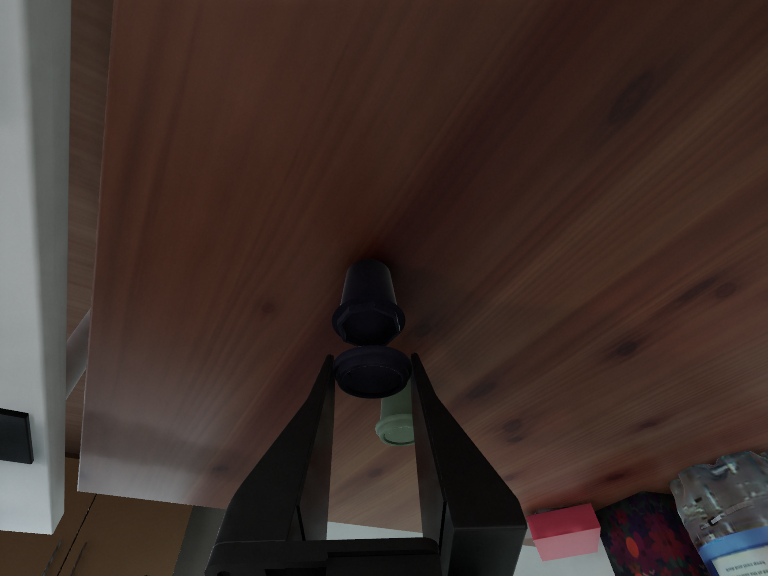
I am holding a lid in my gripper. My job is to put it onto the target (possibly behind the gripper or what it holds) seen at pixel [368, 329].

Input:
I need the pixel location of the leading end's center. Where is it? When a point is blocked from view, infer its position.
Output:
(372, 368)
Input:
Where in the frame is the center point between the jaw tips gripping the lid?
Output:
(374, 363)
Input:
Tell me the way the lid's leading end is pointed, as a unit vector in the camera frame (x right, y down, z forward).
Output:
[-0.02, -0.73, 0.69]
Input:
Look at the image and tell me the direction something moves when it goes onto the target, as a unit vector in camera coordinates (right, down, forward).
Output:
[-0.03, -0.69, 0.72]
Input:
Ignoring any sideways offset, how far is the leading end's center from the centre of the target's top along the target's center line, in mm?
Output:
18.3 mm
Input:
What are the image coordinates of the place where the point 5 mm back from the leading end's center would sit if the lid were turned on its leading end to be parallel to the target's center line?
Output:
(372, 377)
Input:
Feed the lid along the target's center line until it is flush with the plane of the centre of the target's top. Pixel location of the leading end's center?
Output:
(372, 336)
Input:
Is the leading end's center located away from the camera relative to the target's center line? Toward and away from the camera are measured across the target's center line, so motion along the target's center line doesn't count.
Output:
yes
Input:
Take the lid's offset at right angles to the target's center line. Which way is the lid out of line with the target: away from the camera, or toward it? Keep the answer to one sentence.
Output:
It is out of line away from the camera.
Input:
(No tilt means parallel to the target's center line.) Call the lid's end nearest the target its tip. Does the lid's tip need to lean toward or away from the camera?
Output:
It needs to lean away from the camera.
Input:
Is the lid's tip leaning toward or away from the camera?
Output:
It's leaning toward the camera.
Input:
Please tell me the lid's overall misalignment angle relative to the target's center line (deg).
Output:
2.9
